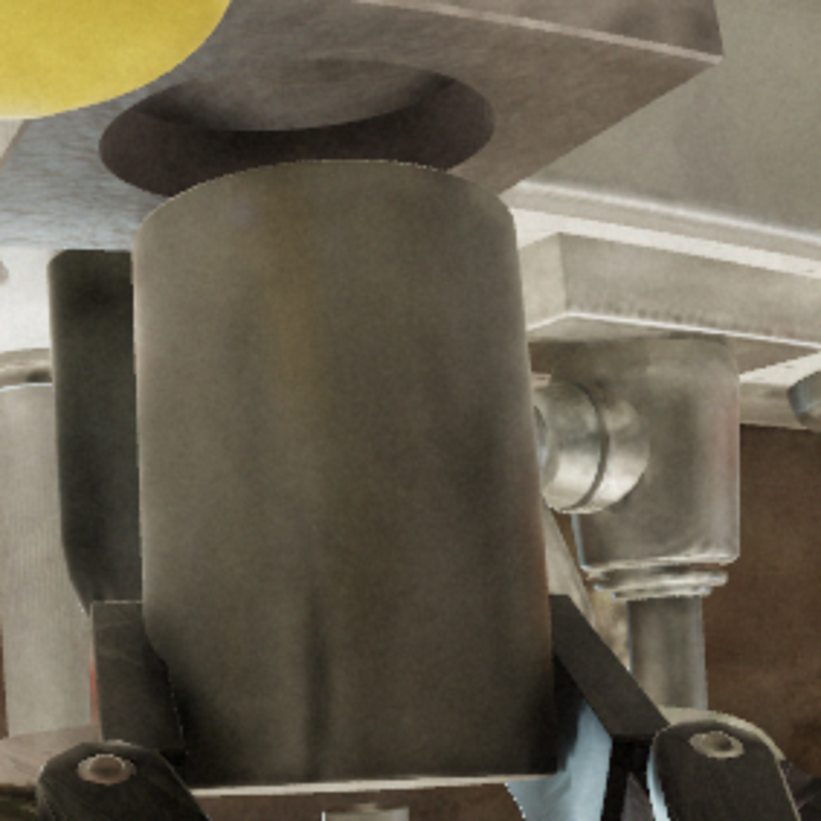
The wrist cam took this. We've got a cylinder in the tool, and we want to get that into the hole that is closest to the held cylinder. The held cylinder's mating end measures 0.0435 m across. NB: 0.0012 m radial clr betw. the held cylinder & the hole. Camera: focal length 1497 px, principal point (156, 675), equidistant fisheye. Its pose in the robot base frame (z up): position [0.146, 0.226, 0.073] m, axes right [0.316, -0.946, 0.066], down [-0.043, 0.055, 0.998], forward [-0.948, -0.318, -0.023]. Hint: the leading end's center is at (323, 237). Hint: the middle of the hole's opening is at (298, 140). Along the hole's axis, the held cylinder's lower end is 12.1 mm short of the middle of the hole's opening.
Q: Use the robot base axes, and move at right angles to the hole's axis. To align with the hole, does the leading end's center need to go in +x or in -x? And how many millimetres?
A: -x, 1 mm
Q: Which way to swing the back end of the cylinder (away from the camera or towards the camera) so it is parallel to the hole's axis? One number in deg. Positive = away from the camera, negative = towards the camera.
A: 5
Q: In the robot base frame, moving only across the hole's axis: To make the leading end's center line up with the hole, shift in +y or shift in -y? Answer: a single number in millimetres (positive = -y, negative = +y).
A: -2
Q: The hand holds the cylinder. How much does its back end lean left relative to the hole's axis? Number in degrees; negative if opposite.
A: 1
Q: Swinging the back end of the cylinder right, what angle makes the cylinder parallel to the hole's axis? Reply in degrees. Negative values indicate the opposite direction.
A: 1
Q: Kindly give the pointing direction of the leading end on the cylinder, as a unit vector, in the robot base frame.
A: [-0.07, -0.05, -1.00]
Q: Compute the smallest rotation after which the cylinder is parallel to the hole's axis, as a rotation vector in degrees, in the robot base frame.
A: [3, -4, 0]
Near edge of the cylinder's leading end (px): (317, 156)
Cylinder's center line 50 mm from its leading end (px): (351, 677)
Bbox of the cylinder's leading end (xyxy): [131, 156, 515, 302]
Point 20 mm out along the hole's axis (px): (313, 305)
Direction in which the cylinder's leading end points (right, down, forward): [-0.04, -0.99, 0.10]
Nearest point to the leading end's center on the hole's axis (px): (307, 239)
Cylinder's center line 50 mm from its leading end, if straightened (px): (359, 679)
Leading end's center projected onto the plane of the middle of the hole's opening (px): (314, 139)
